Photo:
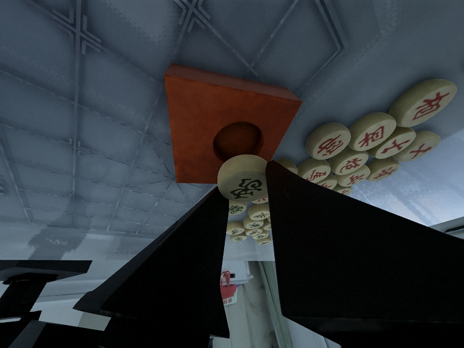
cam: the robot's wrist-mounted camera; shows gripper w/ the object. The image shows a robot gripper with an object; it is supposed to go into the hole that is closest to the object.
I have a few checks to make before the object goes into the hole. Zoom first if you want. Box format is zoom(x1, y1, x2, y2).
zoom(180, 90, 300, 210)
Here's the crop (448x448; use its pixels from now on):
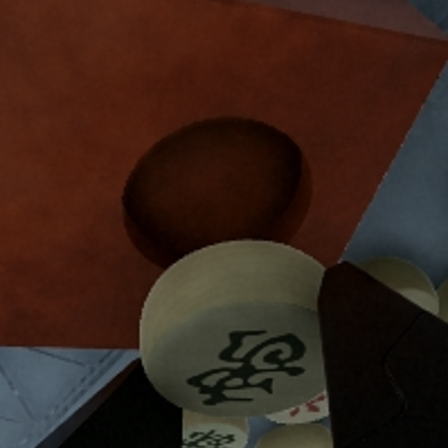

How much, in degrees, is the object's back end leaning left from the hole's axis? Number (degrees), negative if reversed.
6

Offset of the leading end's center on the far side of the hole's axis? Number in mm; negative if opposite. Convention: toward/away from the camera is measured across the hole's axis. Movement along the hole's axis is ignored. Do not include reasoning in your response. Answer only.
9

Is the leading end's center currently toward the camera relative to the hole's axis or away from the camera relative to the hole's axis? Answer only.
Away
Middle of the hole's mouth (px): (218, 208)
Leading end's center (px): (240, 309)
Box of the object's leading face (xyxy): [145, 236, 336, 364]
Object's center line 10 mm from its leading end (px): (245, 352)
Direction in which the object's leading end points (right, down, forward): [-0.03, -0.75, 0.66]
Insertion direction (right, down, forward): [-0.13, -0.74, 0.66]
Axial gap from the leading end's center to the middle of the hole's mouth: 18 mm
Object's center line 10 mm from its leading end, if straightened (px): (251, 351)
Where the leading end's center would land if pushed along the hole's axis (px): (223, 244)
